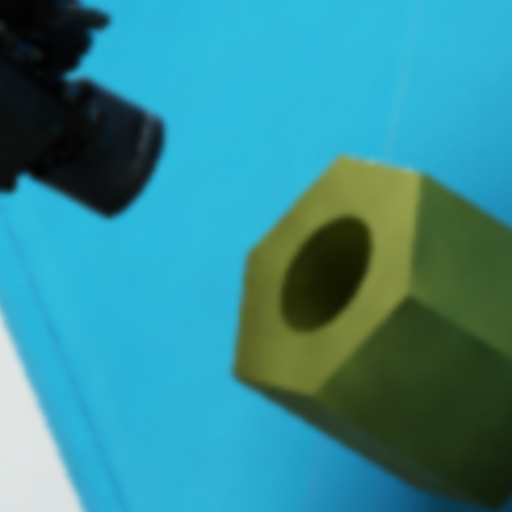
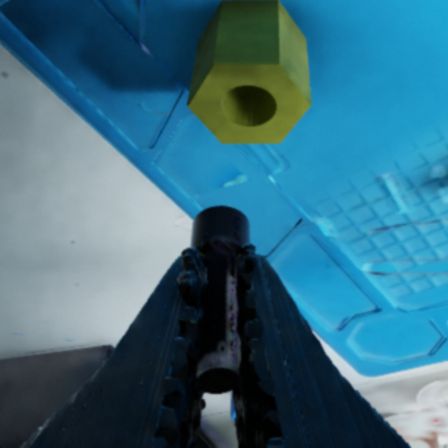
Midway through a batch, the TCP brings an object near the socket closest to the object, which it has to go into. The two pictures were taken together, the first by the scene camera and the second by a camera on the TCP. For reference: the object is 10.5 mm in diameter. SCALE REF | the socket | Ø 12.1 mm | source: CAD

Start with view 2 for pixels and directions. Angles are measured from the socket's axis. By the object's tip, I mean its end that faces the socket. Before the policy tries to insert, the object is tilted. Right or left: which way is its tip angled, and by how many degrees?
Left, 3 degrees
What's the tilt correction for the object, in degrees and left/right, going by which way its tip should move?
3° right
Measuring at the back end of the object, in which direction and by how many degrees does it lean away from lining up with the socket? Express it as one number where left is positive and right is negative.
-3°
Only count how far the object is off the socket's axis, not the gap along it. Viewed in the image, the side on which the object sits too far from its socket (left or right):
Left
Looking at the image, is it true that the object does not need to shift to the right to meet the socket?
No
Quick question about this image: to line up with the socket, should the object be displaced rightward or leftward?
It should be displaced rightward.
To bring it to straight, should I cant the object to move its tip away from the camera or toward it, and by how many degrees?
Tip toward the camera, 10°
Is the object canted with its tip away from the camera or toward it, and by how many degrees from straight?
Tip away from the camera, 10°
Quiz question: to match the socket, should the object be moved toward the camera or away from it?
Toward it
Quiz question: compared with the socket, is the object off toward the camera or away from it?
Away from it
